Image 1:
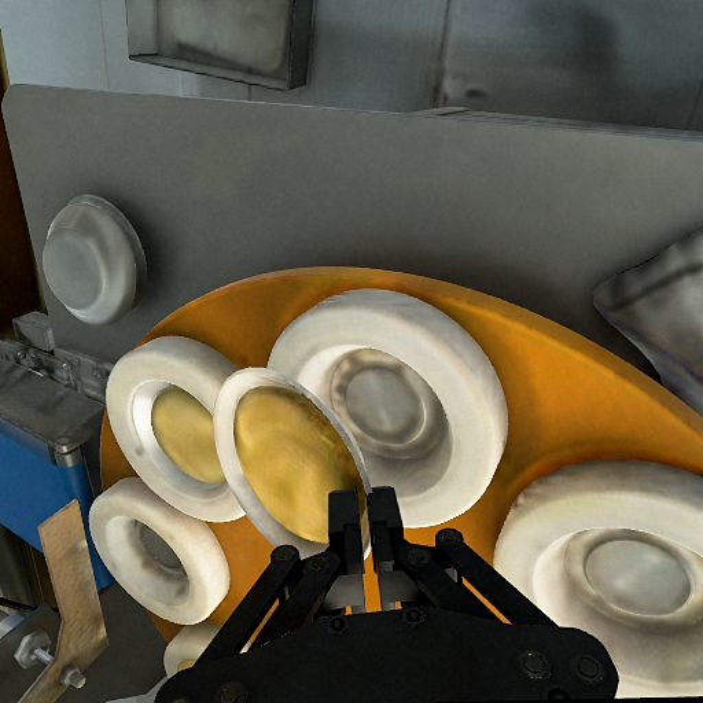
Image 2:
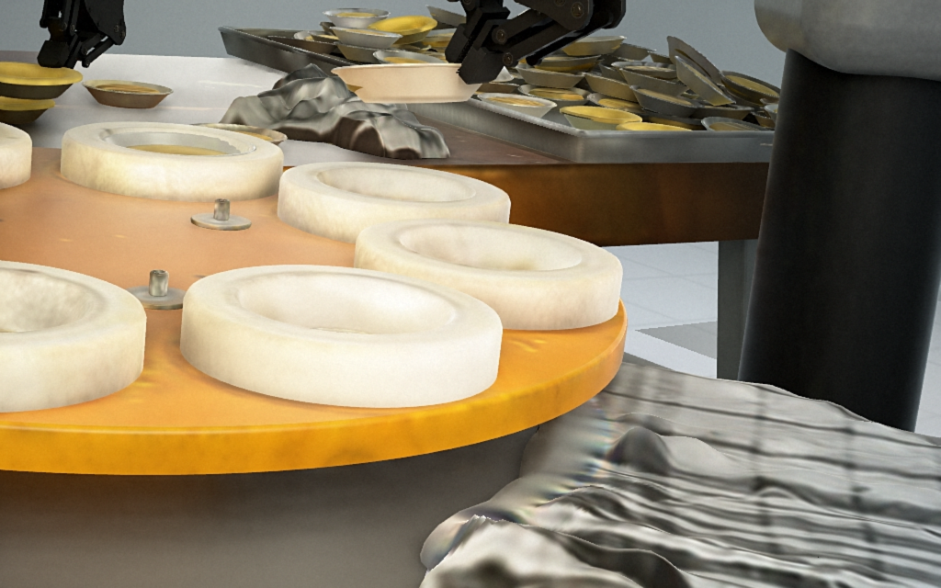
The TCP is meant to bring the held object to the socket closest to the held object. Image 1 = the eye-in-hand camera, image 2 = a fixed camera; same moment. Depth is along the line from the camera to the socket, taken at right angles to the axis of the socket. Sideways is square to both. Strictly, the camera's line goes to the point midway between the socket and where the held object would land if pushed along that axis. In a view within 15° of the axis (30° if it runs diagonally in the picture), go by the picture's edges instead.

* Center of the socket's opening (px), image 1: (369, 425)
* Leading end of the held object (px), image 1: (314, 454)
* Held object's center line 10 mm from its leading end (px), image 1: (294, 467)
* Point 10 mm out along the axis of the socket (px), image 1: (357, 438)
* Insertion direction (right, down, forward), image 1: [0.47, -0.39, 0.79]
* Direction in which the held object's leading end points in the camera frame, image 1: [0.64, -0.33, 0.70]
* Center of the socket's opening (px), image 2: (396, 185)
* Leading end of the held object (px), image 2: (415, 101)
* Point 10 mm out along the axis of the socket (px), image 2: (398, 163)
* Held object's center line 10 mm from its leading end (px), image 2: (415, 79)
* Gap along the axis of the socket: 37.5 mm
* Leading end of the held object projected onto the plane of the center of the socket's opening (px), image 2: (407, 183)
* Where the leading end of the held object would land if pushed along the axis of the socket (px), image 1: (363, 404)
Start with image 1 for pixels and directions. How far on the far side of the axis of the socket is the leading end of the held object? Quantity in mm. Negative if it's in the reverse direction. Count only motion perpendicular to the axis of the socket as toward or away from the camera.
-5.9
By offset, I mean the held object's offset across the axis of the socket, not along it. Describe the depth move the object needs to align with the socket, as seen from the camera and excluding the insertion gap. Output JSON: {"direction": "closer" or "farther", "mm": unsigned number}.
{"direction": "farther", "mm": 5.9}
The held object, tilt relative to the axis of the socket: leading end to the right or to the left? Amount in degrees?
10° right
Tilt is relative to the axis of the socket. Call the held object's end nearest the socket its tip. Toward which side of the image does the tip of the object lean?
Right
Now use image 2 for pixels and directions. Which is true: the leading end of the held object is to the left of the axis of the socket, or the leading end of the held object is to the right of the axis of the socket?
Right
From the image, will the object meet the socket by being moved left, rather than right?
Yes
